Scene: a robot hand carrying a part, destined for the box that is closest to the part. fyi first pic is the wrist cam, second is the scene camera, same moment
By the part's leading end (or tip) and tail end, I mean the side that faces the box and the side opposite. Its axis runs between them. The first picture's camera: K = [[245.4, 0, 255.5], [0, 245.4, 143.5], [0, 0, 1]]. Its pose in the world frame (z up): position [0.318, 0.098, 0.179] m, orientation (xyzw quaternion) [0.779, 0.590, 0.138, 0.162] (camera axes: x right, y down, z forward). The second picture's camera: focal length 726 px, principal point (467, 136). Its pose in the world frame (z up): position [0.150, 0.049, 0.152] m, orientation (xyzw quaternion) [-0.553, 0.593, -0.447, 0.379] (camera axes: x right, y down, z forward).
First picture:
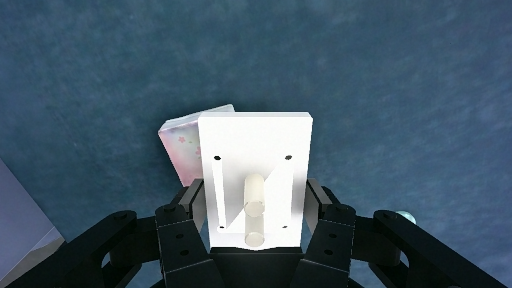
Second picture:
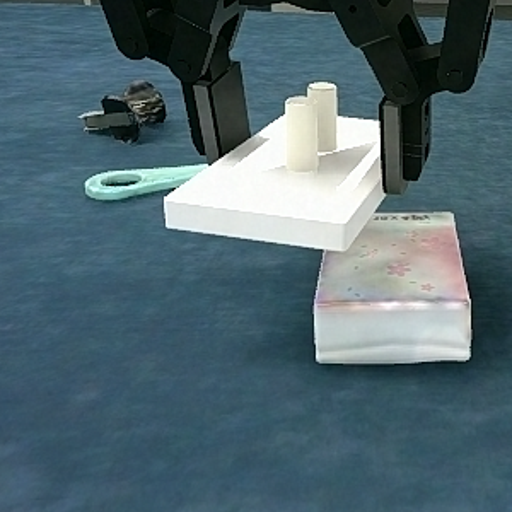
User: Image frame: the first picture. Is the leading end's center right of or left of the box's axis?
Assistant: right
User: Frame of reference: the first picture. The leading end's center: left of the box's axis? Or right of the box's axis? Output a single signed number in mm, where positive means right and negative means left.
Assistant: +30.1
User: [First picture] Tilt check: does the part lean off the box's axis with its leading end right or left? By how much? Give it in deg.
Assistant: right, 1°
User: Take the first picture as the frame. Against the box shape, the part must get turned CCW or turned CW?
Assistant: CCW
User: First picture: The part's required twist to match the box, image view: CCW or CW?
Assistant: CCW
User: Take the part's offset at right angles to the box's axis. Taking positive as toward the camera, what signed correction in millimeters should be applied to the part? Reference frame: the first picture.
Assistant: -4.9 mm
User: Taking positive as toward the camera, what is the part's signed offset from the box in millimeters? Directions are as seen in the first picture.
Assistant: +4.9 mm
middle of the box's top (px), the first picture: (212, 168)
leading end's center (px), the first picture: (255, 187)
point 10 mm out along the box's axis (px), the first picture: (210, 176)
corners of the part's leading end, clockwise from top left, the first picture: (201, 111), (309, 111), (296, 245), (213, 245)
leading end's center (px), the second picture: (312, 181)
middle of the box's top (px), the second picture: (391, 250)
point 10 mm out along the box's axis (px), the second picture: (391, 226)
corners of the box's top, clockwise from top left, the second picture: (328, 210), (452, 210), (471, 301), (310, 304)
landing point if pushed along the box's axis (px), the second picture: (313, 242)
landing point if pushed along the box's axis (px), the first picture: (254, 167)
